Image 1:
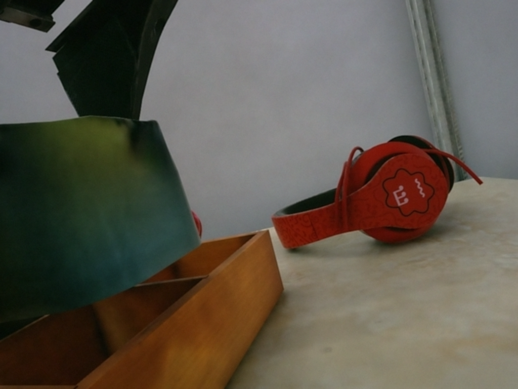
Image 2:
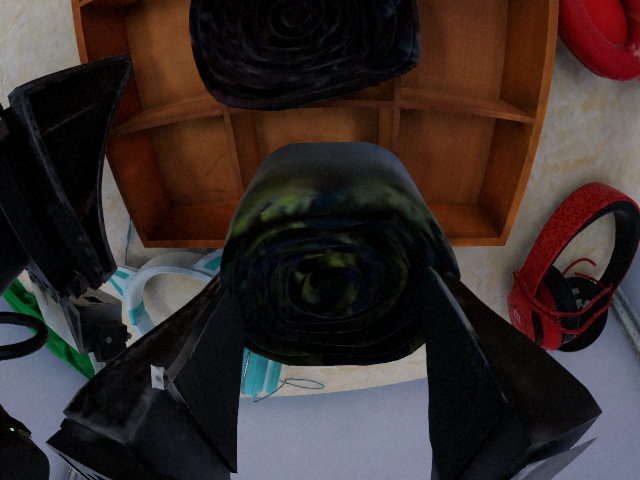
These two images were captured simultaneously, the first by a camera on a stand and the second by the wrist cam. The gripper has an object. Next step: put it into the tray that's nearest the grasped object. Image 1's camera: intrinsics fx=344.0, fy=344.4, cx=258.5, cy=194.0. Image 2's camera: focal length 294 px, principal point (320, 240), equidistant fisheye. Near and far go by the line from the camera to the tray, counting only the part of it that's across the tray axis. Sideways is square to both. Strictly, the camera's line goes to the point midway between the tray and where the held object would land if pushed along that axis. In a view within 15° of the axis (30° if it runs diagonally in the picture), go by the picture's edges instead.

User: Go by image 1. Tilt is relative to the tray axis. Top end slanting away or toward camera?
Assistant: away
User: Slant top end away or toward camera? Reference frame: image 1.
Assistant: toward
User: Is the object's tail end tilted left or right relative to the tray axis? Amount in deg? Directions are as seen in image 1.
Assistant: left, 1°
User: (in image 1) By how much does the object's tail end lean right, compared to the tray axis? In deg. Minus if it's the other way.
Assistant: -1
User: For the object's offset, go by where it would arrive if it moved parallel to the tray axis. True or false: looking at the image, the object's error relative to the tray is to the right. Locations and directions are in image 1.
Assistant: True
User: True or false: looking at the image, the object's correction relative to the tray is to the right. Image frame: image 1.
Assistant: False
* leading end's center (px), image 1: (108, 276)
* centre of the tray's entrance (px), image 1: (83, 324)
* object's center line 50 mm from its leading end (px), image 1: (73, 173)
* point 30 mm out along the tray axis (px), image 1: (63, 261)
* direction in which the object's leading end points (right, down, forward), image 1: [0.29, 0.95, 0.06]
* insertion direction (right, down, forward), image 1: [0.25, 0.96, 0.09]
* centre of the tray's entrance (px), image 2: (314, 181)
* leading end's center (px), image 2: (334, 216)
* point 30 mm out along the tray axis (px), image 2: (310, 211)
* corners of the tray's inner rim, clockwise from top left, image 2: (229, 113), (393, 106), (383, 239), (254, 240)
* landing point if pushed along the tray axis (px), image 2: (334, 199)
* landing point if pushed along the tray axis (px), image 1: (119, 311)
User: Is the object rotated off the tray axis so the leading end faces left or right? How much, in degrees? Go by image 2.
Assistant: 0°
